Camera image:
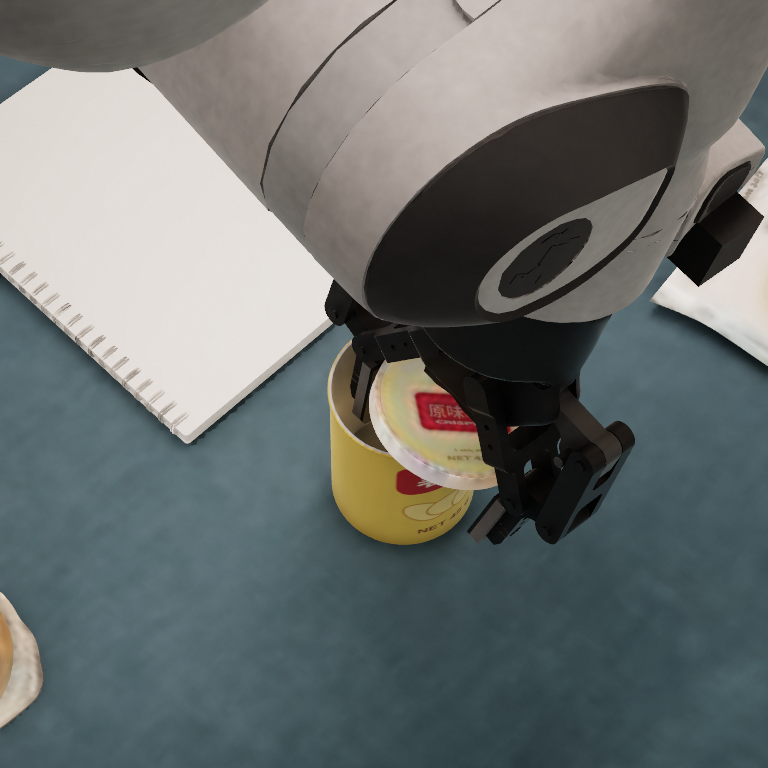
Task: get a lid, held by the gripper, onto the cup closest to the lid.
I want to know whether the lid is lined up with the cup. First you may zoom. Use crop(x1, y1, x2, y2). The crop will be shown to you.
crop(230, 200, 640, 610)
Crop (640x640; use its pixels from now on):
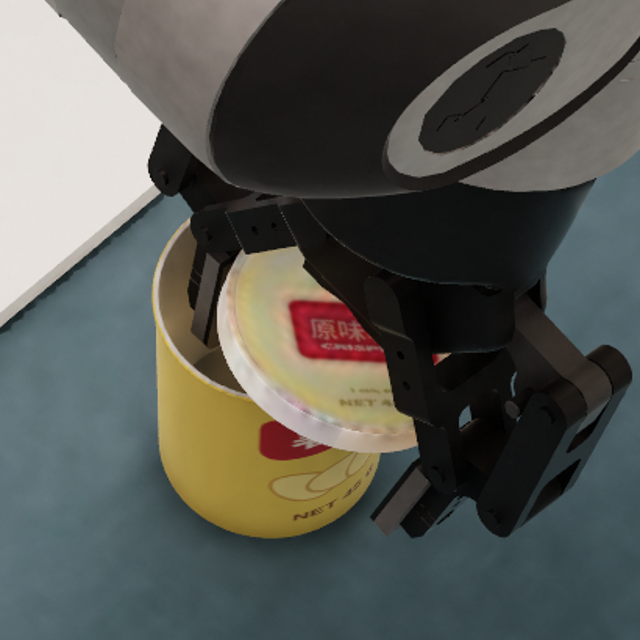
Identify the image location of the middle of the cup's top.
(276, 292)
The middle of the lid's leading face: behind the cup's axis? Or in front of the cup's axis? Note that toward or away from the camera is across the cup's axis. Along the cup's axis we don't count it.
In front
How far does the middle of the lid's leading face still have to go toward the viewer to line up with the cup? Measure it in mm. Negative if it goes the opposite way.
-20
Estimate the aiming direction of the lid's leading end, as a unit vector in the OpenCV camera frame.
[-0.27, 0.59, 0.76]
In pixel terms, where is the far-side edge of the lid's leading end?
(348, 235)
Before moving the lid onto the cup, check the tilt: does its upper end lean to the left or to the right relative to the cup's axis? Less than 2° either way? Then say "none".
Right
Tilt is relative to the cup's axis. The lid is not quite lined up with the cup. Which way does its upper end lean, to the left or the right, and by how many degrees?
To the right, 14°
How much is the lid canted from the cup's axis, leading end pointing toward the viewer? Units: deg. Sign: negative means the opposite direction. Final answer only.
8
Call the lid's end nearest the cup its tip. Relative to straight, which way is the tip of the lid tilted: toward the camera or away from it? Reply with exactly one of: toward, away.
toward
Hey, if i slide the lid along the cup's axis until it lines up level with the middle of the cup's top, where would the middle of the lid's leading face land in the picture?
(344, 364)
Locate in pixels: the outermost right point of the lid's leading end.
(474, 369)
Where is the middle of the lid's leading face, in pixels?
(346, 339)
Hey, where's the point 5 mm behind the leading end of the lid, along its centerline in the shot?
(352, 328)
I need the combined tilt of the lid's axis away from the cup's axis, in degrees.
17
